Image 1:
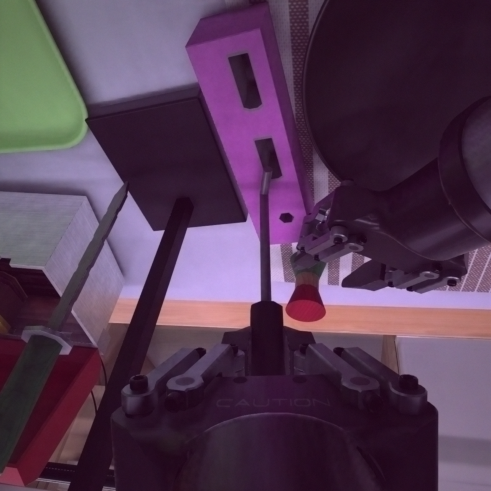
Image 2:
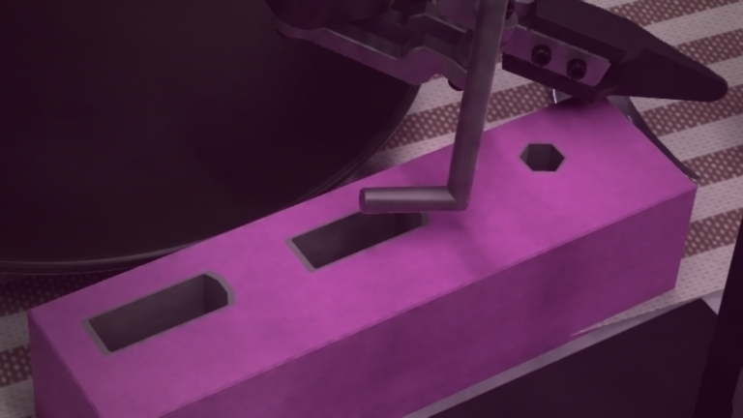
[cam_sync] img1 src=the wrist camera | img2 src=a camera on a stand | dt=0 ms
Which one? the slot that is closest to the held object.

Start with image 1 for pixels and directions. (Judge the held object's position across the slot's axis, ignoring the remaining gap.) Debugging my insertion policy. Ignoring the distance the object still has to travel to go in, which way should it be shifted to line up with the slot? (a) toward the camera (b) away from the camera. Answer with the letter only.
a
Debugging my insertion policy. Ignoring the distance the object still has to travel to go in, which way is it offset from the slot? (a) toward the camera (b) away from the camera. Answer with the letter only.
b
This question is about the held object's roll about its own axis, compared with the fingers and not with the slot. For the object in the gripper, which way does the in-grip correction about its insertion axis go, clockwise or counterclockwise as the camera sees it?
counterclockwise
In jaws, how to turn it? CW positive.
-6°
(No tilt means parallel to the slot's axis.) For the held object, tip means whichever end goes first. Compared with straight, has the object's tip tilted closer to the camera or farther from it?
Closer to the camera.
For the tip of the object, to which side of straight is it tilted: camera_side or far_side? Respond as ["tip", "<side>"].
["tip", "camera_side"]
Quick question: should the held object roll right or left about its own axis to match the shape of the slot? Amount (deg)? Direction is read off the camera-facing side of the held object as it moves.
left, 21 degrees
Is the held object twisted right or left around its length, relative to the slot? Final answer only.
right
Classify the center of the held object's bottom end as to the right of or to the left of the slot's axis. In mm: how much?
0.0 mm
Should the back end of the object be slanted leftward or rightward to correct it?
It should be slanted leftward.
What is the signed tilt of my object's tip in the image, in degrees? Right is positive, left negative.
-8°
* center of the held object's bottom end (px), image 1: (265, 180)
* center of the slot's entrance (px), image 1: (269, 159)
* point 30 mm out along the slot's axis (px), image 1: (264, 189)
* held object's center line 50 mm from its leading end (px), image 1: (266, 240)
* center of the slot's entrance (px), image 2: (360, 231)
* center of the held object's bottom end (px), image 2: (414, 209)
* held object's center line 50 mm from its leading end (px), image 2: (443, 33)
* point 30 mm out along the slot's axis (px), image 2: (366, 140)
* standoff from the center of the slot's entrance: 5.9 mm
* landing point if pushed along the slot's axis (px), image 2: (412, 226)
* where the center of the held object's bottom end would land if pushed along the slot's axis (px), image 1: (266, 174)
